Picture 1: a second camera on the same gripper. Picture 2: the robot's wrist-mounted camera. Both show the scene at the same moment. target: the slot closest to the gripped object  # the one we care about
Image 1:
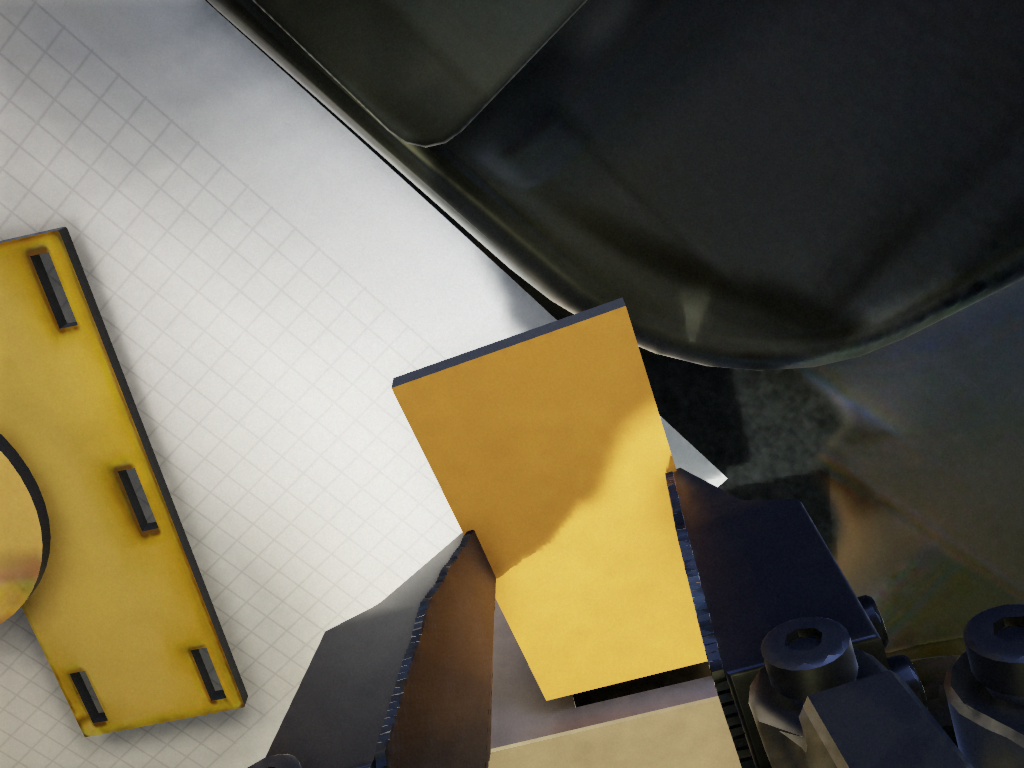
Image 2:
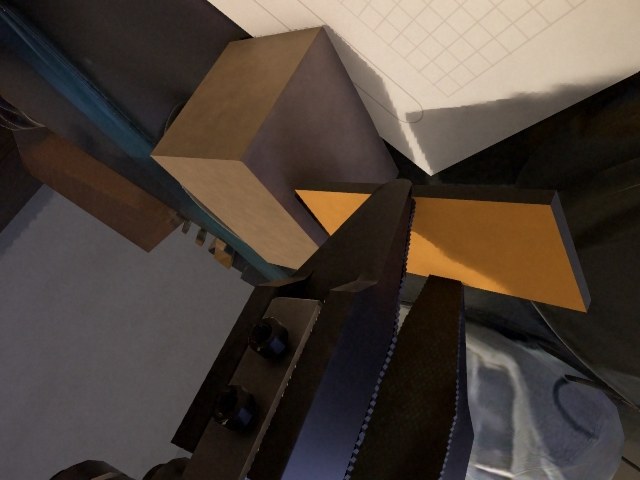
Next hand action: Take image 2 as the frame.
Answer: Swing the gripped object's back end 8° farther from the camera, pivoting on its leading end. Roll it 4° counterclockwise, as seen from its back end. Move the gripped object 5 mm farther from the camera. Then push it straight in.
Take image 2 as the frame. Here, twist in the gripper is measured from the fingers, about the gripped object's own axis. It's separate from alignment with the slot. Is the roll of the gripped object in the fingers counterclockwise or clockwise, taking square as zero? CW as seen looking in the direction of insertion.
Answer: Counterclockwise
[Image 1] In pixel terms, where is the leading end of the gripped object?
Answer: [638, 674]
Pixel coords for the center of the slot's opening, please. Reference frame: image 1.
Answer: [667, 677]
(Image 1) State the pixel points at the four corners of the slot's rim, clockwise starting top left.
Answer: [572, 692], [758, 648], [766, 662], [575, 707]
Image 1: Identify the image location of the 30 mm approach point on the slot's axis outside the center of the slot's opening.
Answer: [637, 522]
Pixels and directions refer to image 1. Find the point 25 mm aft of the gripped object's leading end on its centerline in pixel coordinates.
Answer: [592, 555]
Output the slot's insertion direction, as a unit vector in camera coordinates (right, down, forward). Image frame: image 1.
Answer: [0.22, 0.90, 0.37]
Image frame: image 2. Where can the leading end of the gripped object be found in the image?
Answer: [325, 222]
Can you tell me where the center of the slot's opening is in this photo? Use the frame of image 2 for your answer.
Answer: [324, 224]
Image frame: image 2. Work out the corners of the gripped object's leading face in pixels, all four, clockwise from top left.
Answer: [297, 180], [354, 250], [349, 259], [290, 189]
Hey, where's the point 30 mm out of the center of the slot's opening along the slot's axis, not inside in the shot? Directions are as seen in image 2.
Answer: [422, 239]
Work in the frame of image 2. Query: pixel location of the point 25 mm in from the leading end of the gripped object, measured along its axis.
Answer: [401, 234]
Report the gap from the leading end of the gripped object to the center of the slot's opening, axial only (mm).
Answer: 4
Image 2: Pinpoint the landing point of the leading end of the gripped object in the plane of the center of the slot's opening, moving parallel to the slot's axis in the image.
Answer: [314, 220]
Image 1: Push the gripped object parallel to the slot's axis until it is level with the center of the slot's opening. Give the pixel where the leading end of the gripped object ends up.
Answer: [642, 692]
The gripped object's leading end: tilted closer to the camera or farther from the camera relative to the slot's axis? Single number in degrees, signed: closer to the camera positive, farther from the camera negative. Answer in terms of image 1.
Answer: -4
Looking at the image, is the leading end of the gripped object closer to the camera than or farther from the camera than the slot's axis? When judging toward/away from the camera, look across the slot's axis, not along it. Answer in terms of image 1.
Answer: Closer
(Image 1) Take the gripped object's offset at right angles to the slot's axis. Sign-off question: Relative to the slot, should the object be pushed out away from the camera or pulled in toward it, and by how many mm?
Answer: Out away from the camera, 2 mm
